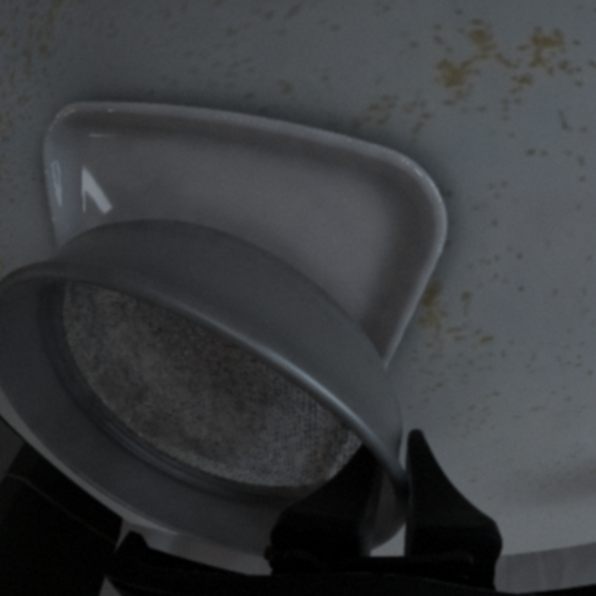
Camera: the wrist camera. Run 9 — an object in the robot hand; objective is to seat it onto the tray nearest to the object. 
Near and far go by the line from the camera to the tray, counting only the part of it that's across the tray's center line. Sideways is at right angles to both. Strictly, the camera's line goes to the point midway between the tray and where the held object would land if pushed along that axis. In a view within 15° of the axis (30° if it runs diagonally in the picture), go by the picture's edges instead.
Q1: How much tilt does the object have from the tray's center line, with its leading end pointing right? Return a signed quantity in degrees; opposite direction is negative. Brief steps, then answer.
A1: Leading end at (203, 396)
30 mm back along its center line: (180, 444)
If it were straight, that would be at (179, 444)
The difference has a component of 0.3 px right
At about 2.13 px/mm, that's 0.3 / 2.13 = 0.1 mm
Its tail end leans asin(0.1 / 30) = 0° that way
So: 0
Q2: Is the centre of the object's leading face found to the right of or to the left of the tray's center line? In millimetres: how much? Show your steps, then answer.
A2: Leading end at (203, 396), tray at (200, 356)
Gap along the axis ≈ 25.1 mm
Pushed straight on, it lands at (221, 362)
Its miss has a component of 21.2 px right
Scale that way ≈ 1.78 px/mm
Offset = 21.2 / 1.78 = 11.9 mm
So: Right, 11.9 mm
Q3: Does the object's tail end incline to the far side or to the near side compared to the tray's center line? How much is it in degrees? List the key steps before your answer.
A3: If it were straight, the object would be seen about 59° from end-on
It's seen about 58° from end-on
Its tail end leans 59 - 58 = 1° to the near side, so its leading end points to the far side
So: Near side, 1°
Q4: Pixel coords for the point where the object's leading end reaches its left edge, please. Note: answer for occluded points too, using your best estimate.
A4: (56, 301)
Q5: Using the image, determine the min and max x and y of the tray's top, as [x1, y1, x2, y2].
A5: [37, 103, 475, 495]
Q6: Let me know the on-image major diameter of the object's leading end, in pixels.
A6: 369 px
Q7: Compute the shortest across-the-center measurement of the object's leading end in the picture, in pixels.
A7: 228 px
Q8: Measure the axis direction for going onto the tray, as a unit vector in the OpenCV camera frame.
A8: [0.15, -0.68, 0.72]
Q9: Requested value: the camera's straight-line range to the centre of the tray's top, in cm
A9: 21.3 cm
